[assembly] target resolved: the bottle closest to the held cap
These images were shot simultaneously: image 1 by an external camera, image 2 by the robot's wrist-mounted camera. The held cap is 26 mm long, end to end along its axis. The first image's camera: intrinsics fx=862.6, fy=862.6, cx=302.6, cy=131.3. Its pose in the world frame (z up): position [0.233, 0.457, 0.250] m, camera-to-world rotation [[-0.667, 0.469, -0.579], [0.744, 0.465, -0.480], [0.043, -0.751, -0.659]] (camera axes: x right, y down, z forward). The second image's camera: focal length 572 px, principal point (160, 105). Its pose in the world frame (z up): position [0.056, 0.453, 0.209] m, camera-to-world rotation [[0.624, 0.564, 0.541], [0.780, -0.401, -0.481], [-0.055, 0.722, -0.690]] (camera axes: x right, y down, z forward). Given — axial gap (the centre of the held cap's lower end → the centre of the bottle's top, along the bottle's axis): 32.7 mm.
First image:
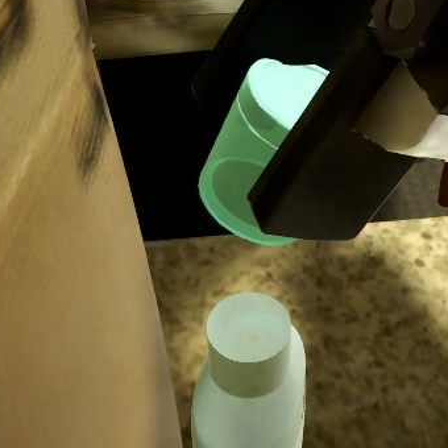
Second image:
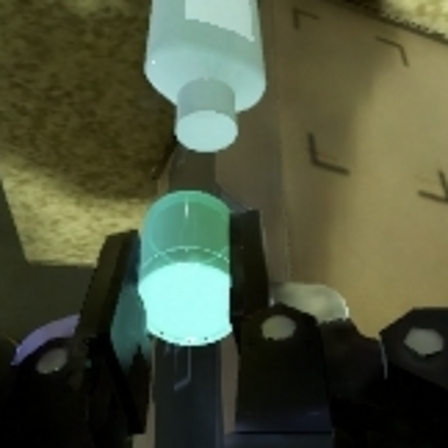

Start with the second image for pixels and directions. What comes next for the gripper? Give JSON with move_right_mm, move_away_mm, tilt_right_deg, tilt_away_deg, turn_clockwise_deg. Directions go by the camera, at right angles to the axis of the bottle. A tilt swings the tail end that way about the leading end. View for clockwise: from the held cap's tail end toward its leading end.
{"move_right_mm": 4.1, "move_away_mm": 1.7, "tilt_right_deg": -1, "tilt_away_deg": 21, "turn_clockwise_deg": 0}
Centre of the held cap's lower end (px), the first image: (255, 200)
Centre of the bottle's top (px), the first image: (249, 326)
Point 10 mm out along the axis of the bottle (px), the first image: (249, 295)
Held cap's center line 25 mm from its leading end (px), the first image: (308, 98)
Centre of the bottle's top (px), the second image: (206, 132)
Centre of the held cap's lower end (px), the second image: (189, 228)
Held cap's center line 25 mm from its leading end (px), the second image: (188, 304)
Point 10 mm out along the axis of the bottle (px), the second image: (206, 159)
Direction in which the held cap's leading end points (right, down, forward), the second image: [0.05, -0.43, 0.90]
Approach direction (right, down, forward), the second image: [0.05, -0.72, 0.69]
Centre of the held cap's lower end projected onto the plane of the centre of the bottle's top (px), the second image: (191, 127)
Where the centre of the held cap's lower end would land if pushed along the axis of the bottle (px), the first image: (254, 309)
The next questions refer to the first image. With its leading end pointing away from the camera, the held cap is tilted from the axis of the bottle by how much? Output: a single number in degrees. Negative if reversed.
-3
